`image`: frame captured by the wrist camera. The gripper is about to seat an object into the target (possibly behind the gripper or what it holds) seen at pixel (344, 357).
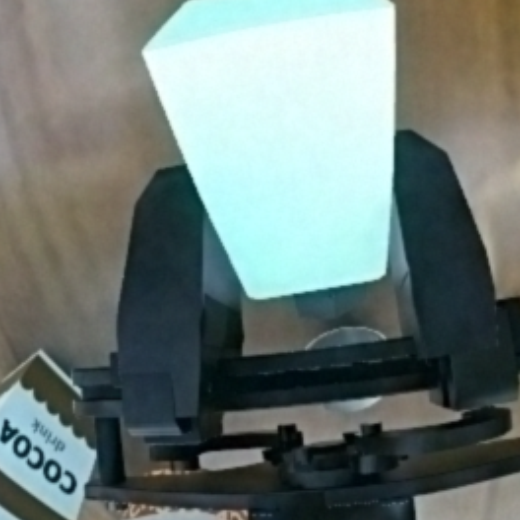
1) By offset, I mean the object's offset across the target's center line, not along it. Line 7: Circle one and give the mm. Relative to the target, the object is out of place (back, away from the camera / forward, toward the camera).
Forward, toward the camera, 3.9 mm
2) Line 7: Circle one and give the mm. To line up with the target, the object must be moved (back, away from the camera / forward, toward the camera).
Back, away from the camera, 3.9 mm
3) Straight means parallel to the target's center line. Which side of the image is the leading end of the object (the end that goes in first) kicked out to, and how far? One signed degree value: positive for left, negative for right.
3.7°
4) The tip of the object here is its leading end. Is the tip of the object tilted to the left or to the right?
The tip is tilted to the left.
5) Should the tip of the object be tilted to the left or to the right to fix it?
The tip should be tilted to the right.
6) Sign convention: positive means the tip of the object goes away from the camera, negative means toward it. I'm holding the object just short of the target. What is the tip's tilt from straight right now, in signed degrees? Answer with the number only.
11.6
